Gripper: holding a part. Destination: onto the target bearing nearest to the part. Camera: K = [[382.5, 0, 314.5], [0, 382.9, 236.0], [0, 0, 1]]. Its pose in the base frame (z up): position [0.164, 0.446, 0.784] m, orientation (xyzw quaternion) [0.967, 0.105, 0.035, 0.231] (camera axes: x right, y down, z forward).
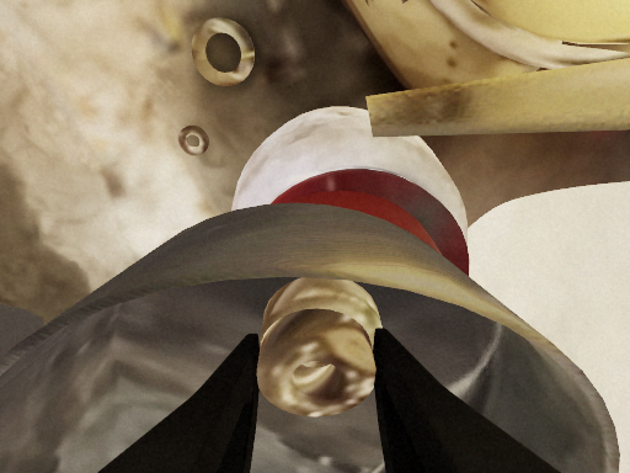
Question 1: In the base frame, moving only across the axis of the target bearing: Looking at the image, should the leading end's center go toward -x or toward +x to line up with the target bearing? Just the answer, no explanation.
+x
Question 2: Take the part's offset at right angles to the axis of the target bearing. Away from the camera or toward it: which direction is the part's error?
Toward the camera.
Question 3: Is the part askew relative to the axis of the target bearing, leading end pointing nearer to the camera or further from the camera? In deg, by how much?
Nearer, 2°
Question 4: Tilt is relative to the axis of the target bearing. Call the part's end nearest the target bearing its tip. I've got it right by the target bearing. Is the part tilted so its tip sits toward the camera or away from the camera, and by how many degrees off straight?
Tip toward the camera, 2°
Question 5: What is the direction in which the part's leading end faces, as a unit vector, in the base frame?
[0.00, 0.04, -1.00]
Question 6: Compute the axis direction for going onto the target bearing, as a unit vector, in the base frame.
[0.00, 0.00, -1.00]
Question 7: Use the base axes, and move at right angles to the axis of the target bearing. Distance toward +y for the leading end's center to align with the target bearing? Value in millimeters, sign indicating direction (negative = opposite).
-1.7
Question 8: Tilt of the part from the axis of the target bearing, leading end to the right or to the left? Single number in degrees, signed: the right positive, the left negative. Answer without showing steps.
+1
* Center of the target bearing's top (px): (322, 343)
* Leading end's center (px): (316, 351)
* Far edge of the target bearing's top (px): (323, 388)
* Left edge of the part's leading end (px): (260, 353)
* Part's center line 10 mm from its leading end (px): (316, 378)
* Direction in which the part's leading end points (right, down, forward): [-0.01, -0.49, 0.87]
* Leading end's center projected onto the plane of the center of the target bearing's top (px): (315, 338)
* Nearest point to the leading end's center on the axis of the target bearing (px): (322, 357)
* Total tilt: 2°
